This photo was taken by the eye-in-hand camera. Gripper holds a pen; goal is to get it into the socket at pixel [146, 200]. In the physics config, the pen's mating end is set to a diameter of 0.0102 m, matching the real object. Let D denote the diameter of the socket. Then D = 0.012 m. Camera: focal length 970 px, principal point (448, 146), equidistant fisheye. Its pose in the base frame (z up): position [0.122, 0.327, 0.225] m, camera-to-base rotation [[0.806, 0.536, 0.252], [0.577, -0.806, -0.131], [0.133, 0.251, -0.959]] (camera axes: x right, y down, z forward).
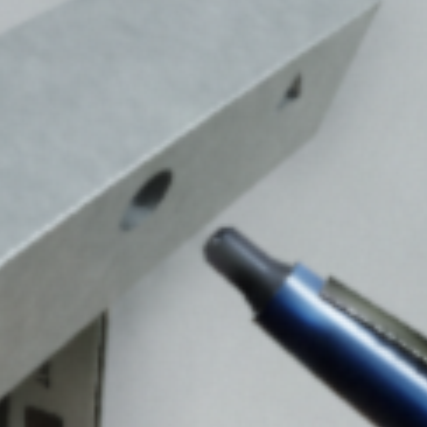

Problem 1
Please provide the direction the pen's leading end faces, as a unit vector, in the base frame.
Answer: [-0.98, 0.10, -0.15]
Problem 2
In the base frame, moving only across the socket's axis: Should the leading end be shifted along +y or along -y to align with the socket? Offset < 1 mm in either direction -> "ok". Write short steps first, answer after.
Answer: Move toward the bottom of the picture ≈ 1.8 mm, along [-0.13, -0.93, 0.33]
Move to the far side ≈ 18.9 mm, along [0.33, -0.36, -0.87]
y: 1.8 × -0.93 + 18.9 × -0.36 = -8.5 mm
Answer: -y
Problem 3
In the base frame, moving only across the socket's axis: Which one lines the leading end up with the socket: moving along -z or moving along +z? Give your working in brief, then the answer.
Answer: Move toward the bottom of the picture ≈ 1.8 mm, along [-0.13, -0.93, 0.33]
Move to the far side ≈ 18.9 mm, along [0.33, -0.36, -0.87]
z: 1.8 × 0.33 + 18.9 × -0.87 = -15.8 mm
Answer: -z
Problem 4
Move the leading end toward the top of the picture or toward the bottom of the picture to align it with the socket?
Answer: Down
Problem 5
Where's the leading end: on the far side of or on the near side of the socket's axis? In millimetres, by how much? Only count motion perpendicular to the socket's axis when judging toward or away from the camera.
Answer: Near side, 18.9 mm
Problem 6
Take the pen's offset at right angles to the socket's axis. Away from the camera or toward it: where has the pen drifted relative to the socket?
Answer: Toward it
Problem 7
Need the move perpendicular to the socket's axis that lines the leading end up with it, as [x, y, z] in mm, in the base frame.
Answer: [6.1, -8.4, -15.9]
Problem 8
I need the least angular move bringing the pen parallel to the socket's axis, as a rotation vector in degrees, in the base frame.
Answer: [-2, -12, 5]
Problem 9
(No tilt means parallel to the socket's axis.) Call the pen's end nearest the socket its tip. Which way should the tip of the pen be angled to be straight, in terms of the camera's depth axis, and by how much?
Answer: Away from the camera, 13°
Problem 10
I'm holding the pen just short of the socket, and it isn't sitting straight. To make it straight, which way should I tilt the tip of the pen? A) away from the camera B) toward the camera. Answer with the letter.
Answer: A
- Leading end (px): (210, 236)
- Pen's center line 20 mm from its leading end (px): (328, 333)
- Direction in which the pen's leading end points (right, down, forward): [-0.76, -0.64, -0.11]
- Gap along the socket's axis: 16.1 mm
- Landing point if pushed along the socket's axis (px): (120, 162)
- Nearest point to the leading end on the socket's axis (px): (226, 265)
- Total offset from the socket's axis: 19.0 mm
